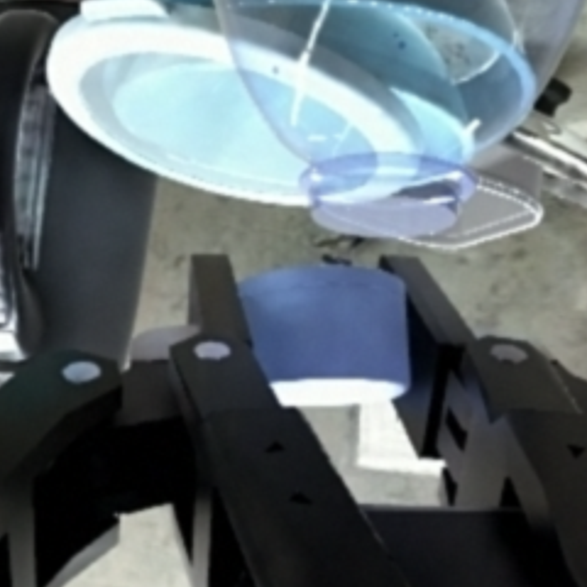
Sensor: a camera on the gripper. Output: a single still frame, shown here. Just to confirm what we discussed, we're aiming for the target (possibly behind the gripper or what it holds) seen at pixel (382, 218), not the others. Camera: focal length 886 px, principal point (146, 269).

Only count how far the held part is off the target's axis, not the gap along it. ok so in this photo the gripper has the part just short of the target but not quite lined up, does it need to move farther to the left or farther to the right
farther to the right
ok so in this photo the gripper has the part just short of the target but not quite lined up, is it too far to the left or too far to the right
too far to the left
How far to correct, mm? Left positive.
-11 mm
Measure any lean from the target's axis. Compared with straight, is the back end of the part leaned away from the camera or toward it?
Toward the camera
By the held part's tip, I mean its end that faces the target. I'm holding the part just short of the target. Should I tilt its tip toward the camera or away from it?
Toward the camera.
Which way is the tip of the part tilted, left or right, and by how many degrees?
Left, 6 degrees
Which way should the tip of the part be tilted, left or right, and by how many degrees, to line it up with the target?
Right, 6 degrees
